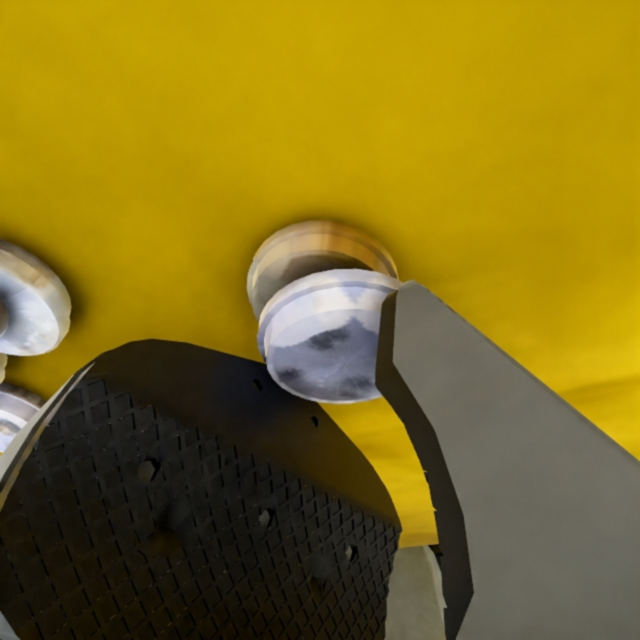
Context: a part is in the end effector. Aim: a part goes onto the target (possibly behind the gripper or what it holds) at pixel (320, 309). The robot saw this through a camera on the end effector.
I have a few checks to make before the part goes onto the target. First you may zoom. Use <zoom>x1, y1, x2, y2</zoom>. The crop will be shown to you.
<zoom>160, 150, 480, 470</zoom>
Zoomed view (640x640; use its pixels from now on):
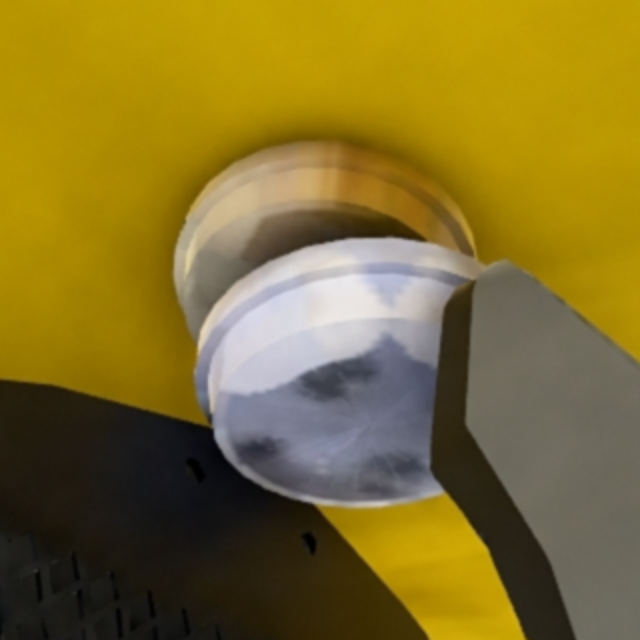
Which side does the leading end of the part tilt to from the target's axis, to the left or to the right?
left
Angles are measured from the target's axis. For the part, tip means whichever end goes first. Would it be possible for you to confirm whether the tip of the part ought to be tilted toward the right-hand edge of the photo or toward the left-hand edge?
It ought to be tilted toward the right-hand edge.
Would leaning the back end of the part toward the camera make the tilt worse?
No
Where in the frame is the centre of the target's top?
(321,318)
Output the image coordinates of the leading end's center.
(365,357)
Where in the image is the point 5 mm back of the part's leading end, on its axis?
(368,409)
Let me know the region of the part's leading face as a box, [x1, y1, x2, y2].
[198, 232, 532, 451]
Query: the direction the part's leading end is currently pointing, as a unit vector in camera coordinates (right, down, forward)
[-0.02, -0.75, 0.67]
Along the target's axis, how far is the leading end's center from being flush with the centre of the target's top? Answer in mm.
4.6 mm
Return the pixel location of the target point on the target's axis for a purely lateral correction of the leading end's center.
(316,357)
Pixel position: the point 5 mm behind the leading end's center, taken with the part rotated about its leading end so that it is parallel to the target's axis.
(362,404)
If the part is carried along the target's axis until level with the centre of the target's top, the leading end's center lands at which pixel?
(367,318)
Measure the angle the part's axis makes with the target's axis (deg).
8°
